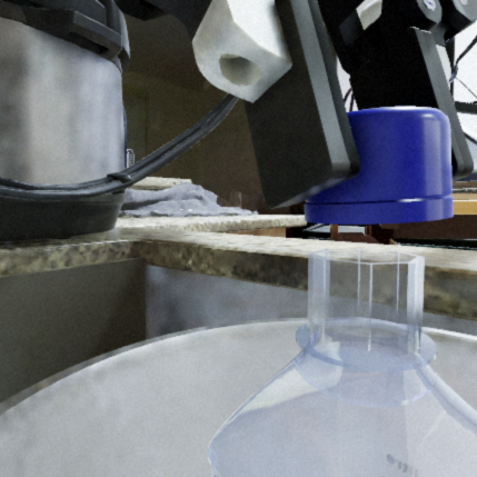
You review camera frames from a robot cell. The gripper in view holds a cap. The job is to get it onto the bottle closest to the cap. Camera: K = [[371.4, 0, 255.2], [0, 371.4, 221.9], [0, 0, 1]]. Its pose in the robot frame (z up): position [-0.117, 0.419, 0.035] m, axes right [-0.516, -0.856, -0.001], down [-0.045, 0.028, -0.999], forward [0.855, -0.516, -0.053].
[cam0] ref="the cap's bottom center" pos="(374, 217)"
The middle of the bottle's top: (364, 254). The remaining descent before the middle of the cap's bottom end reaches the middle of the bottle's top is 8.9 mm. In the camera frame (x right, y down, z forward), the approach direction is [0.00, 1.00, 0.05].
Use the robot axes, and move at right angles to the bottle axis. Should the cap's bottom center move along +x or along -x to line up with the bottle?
+x
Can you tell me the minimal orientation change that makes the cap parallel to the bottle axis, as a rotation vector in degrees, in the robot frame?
[3, 0, 0]
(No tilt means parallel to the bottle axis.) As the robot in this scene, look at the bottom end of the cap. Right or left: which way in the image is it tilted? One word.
right
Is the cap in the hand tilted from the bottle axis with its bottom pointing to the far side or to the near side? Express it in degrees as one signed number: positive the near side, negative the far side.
-2
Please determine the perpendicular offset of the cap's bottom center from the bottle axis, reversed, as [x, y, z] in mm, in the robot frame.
[3.0, -0.3, 0.0]
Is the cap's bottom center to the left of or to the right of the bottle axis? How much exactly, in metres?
Right, 0.0021 m
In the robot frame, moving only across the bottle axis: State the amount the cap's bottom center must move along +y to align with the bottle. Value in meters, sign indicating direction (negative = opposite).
-0.0003
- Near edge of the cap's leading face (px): (375, 224)
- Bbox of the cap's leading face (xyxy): [304, 212, 452, 224]
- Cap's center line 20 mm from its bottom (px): (371, 128)
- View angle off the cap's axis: 85°
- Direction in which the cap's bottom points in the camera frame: [0.06, 1.00, 0.08]
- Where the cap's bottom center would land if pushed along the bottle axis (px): (374, 256)
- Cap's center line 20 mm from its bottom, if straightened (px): (376, 128)
